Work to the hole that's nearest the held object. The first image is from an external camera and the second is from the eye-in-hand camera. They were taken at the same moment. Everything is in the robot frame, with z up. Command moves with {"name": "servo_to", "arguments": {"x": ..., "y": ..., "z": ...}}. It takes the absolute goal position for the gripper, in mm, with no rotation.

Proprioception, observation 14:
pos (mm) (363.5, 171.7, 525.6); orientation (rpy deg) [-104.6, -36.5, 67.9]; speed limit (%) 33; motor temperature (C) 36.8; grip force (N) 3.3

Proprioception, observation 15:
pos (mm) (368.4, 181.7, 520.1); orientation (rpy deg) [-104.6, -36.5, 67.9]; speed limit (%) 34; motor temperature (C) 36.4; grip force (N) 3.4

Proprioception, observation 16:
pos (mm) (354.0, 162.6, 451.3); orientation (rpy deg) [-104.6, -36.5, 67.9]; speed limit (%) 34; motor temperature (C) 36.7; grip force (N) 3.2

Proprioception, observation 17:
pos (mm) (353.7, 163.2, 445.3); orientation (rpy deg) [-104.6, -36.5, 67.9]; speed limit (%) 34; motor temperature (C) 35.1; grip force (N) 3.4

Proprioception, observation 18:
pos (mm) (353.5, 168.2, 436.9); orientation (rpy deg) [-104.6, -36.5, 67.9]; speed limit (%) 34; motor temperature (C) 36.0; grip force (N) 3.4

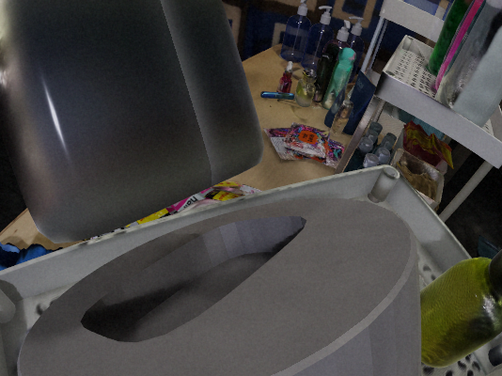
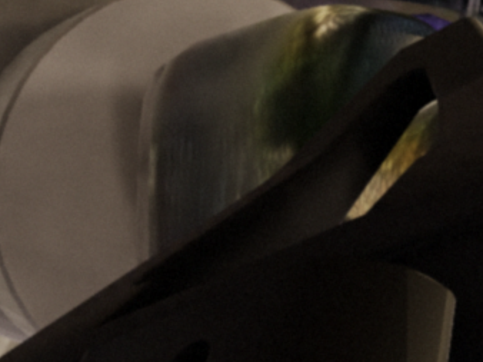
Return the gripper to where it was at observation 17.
{"name": "servo_to", "arguments": {"x": 353.7, "y": 163.2, "z": 445.3}}
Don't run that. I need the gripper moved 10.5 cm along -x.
{"name": "servo_to", "arguments": {"x": 248.5, "y": 168.2, "z": 436.9}}
